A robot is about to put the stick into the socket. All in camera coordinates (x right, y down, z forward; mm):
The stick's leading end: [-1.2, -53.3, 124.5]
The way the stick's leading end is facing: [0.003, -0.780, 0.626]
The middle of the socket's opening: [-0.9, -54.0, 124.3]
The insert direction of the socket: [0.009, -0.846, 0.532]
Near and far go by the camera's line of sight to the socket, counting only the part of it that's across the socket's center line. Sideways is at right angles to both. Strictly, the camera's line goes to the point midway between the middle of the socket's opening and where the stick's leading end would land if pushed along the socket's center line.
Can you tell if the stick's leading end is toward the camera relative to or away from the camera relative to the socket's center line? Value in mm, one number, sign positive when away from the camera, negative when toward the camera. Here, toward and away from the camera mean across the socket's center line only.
0
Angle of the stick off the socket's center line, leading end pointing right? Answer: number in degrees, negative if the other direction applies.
-0.2
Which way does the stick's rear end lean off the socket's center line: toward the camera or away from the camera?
toward
